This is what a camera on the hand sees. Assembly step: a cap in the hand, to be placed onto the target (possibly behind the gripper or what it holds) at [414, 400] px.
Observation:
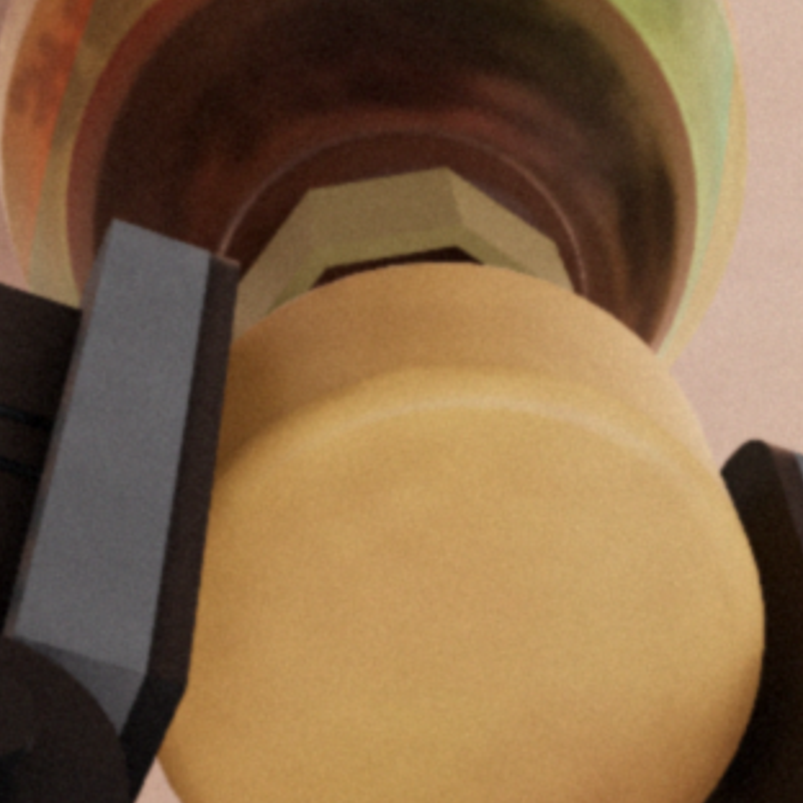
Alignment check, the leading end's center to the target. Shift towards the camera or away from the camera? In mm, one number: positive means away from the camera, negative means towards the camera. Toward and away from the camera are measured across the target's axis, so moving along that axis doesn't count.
5
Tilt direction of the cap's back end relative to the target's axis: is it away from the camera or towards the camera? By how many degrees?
1° towards
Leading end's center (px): (431, 525)
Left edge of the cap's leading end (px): (149, 578)
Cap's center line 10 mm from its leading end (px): (449, 610)
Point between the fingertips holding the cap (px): (433, 552)
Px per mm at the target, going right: 14.7
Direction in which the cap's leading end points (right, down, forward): [-0.11, -0.36, 0.93]
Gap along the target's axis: 30 mm
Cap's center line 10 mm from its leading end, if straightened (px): (446, 613)
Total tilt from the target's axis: 1°
